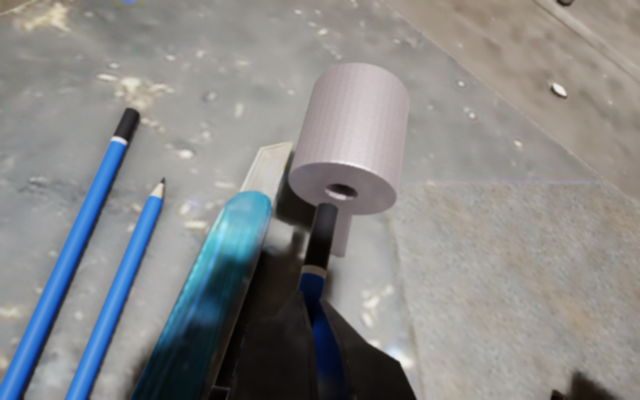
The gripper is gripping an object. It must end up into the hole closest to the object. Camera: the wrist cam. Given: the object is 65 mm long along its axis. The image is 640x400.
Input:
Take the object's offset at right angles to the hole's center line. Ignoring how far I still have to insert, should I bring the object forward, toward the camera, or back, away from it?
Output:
I should bring it forward.

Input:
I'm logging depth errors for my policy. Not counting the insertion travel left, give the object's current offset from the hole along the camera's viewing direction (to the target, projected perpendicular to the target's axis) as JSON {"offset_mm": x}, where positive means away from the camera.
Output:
{"offset_mm": 7}

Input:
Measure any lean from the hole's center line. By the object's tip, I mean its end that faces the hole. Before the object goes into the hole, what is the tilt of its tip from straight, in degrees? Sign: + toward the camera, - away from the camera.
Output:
-7.7°

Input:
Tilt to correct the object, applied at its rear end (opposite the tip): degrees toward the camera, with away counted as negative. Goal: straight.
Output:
-7.7°

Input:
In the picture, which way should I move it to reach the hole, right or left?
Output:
right

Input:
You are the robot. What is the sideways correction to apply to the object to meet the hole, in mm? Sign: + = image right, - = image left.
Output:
+3 mm

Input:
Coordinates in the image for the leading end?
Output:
[328, 205]

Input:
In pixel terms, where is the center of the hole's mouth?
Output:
[341, 192]

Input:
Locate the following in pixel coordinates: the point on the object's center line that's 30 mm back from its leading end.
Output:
[309, 291]

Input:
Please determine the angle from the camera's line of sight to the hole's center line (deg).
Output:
63.5°

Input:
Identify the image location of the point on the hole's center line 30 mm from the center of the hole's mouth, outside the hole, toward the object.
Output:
[322, 283]

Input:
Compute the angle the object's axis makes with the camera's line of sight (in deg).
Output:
58.5°

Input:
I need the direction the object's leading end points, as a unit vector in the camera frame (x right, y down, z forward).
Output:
[0.20, -0.82, 0.53]

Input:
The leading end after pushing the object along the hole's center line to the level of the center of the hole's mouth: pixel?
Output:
[330, 198]

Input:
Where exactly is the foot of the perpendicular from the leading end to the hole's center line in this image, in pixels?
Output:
[339, 199]
